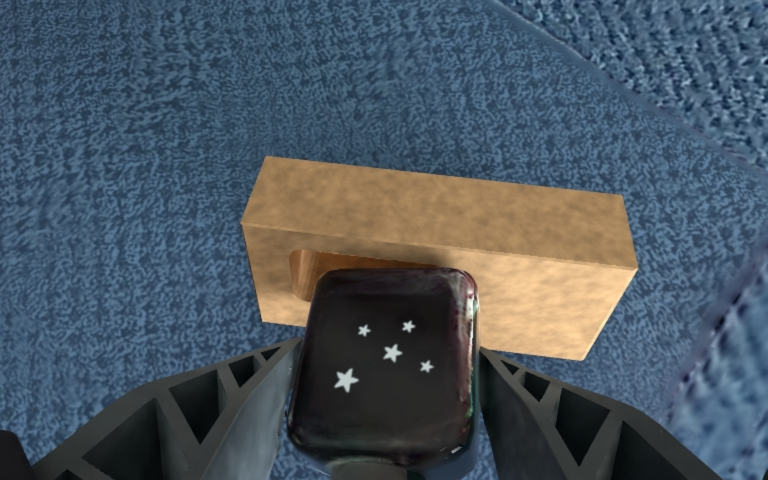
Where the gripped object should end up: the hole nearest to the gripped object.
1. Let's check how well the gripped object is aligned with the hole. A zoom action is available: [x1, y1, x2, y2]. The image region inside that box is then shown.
[110, 30, 560, 480]
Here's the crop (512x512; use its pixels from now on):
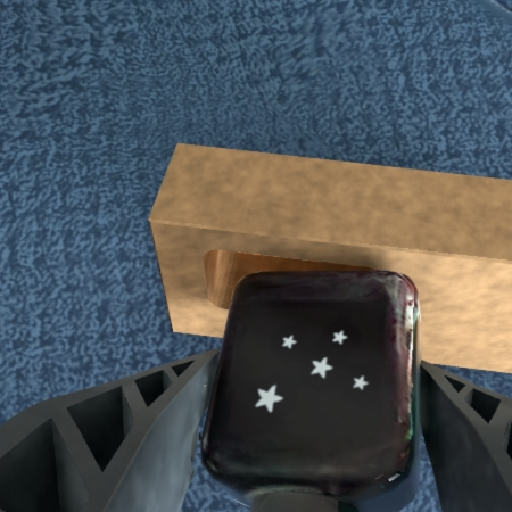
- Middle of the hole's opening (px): x=292, y=289
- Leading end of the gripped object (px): x=330, y=296
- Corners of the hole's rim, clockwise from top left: x=201, y=247, x=385, y=269, x=374, y=327, x=209, y=307
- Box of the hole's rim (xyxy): [201, 247, 385, 327]
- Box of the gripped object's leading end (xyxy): [234, 268, 420, 320]
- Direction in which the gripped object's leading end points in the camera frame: [0.11, -0.81, 0.58]
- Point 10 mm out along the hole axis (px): x=285, y=331
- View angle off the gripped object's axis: 59°
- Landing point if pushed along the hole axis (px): x=332, y=279

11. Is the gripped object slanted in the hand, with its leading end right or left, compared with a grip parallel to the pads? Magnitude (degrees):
Right, 4°

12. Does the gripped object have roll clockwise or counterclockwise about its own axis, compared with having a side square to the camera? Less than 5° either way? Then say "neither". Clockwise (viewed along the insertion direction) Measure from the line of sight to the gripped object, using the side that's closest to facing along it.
Counterclockwise

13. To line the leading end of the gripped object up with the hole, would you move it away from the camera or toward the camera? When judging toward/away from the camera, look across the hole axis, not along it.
Away

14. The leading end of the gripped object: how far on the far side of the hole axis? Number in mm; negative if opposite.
-5.1

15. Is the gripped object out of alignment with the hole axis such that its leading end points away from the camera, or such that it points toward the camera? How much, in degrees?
Toward, 6°

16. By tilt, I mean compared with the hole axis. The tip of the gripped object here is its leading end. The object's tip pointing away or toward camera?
toward

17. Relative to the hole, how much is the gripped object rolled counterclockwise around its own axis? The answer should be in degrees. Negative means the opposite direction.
13

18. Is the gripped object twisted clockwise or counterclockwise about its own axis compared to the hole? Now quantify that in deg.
Counterclockwise, 13°

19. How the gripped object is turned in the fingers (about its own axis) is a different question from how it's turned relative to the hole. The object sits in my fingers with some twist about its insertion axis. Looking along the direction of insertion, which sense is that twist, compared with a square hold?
Counterclockwise

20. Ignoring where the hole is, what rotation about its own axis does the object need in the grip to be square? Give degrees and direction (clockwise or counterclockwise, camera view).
12° clockwise
